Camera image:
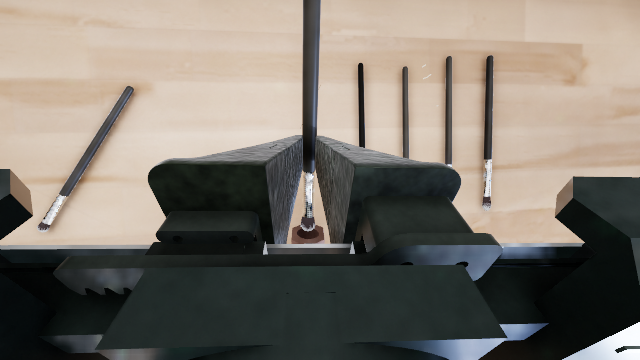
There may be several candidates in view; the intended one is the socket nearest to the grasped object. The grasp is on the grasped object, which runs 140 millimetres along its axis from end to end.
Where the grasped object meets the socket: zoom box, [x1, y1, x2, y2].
[260, 160, 360, 260]
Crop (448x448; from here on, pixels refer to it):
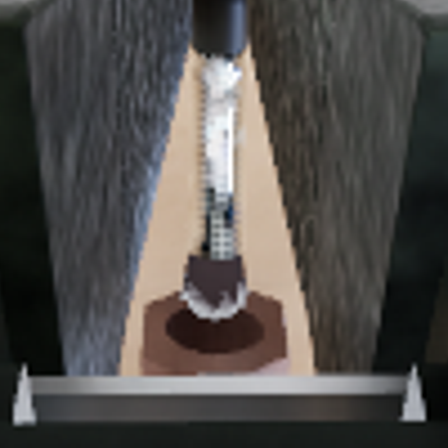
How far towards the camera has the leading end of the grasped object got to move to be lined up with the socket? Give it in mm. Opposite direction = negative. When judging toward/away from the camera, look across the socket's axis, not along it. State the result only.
+0.6
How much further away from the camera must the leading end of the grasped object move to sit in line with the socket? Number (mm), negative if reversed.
-0.6
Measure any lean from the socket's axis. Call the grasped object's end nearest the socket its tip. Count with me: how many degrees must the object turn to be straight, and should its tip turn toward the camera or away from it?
9 degrees, toward the camera.
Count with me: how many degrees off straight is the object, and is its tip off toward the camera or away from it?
9 degrees, away from the camera.
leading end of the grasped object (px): [215, 316]
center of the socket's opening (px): [214, 328]
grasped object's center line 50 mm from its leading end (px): [219, 62]
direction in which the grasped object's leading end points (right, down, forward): [-0.04, 0.81, 0.59]
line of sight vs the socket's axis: 49°
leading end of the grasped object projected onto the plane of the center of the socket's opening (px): [215, 326]
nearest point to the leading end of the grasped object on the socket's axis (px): [215, 319]
